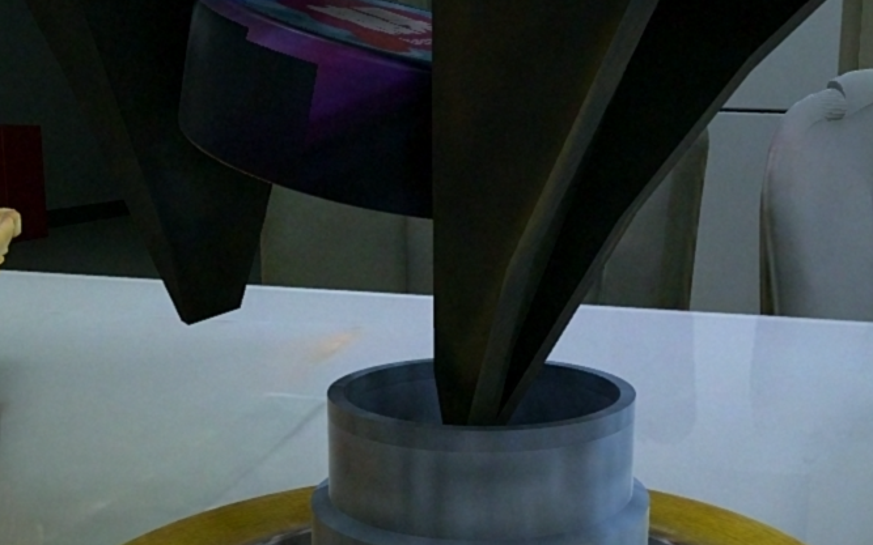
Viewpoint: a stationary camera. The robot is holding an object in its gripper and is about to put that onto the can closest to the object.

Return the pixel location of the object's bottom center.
(374, 156)
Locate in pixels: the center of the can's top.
(483, 389)
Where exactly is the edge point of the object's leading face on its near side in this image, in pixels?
(357, 209)
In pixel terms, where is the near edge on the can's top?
(491, 431)
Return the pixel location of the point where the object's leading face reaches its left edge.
(180, 115)
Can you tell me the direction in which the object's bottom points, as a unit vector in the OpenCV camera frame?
[-0.25, 0.90, 0.36]
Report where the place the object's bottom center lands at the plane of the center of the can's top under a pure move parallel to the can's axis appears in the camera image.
(376, 371)
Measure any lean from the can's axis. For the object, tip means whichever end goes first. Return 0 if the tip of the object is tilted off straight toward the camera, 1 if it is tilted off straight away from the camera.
1
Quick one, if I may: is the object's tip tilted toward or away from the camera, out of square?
Away
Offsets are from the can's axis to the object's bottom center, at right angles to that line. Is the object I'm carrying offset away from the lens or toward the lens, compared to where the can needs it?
It's offset away from the lens.
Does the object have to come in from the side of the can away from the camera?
Yes
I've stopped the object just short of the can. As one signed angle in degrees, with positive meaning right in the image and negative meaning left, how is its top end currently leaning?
11°
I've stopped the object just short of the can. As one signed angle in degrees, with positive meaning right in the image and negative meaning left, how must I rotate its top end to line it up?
-11°
